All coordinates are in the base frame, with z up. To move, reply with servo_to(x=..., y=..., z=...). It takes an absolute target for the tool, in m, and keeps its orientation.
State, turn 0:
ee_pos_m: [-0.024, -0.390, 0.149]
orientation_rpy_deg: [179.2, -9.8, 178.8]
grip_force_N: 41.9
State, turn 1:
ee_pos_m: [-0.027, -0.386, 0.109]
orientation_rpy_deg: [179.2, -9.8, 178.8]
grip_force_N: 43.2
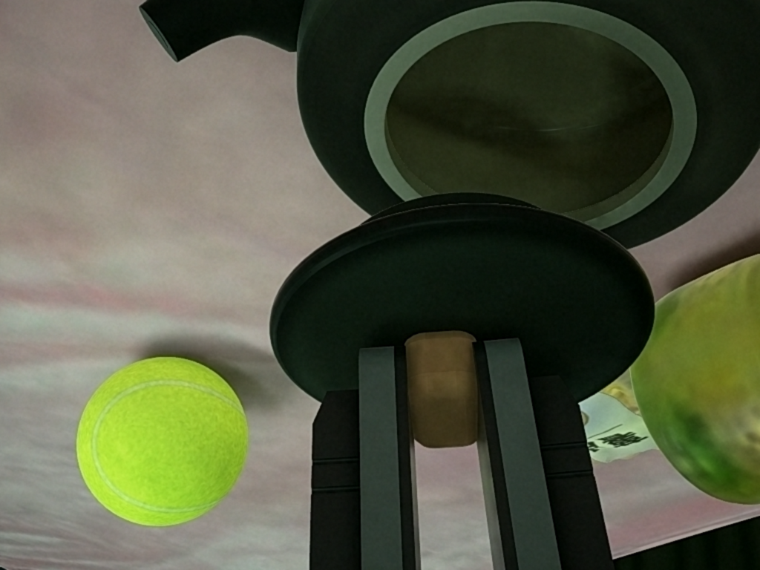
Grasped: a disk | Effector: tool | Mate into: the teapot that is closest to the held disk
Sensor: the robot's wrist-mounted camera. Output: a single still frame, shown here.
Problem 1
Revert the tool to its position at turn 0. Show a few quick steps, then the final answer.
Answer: Now at [-0.027, -0.386, 0.109]
Move by [0.003, -0.004, 0.040]
x: -0.027 + 0.003 = -0.024
y: -0.386 - 0.004 = -0.390
z: 0.109 + 0.040 = 0.149
Final answer: servo_to(x=-0.024, y=-0.390, z=0.149)
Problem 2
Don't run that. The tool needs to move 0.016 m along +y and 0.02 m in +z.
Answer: servo_to(x=-0.027, y=-0.370, z=0.129)
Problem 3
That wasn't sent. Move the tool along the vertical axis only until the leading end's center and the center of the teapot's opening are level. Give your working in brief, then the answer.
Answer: Now at [-0.027, -0.386, 0.109]
Move by [0.000, 0.000, -0.027]
x: -0.027 + 0.000 = -0.027
y: -0.386 + 0.000 = -0.386
z: 0.109 - 0.027 = 0.082
Final answer: servo_to(x=-0.027, y=-0.386, z=0.082)
